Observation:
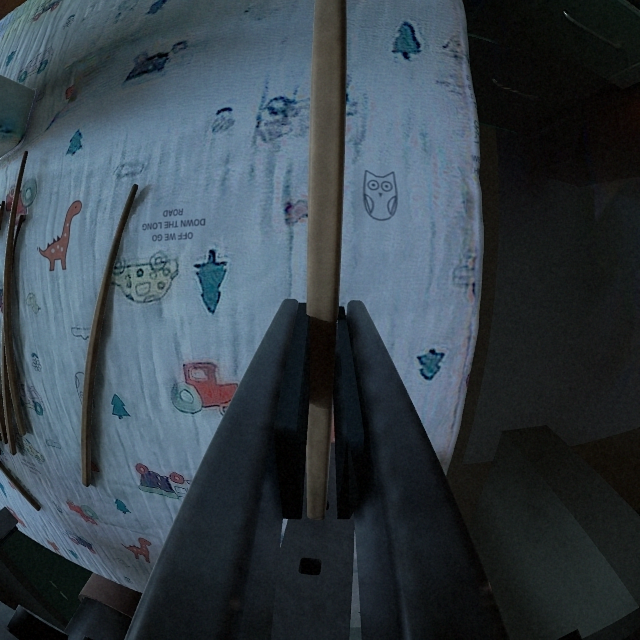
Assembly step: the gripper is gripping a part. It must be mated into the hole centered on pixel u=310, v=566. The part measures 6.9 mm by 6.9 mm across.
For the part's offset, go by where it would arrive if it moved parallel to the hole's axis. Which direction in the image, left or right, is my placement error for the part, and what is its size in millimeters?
Right, 2 mm
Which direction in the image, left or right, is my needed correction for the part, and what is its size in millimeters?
Left, 2 mm
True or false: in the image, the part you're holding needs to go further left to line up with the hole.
True
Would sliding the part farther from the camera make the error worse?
Yes
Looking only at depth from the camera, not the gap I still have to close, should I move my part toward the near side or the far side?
Toward the near side.
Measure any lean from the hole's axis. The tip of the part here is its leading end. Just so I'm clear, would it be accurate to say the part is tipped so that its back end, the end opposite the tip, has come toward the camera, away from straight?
Yes
